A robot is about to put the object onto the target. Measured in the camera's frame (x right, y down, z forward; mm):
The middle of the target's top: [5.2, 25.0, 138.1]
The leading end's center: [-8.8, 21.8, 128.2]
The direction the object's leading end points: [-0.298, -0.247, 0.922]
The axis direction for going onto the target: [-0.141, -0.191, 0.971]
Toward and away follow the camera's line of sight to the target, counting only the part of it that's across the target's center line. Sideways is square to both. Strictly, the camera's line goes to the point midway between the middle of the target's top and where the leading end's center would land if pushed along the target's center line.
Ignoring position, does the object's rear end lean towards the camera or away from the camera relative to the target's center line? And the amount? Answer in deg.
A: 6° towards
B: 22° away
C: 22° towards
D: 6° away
D

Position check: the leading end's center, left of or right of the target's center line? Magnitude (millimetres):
12.8 mm left

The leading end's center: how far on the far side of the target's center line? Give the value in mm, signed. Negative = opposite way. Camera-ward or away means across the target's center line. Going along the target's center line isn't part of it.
-9.6

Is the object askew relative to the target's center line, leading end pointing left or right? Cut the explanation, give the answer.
Left
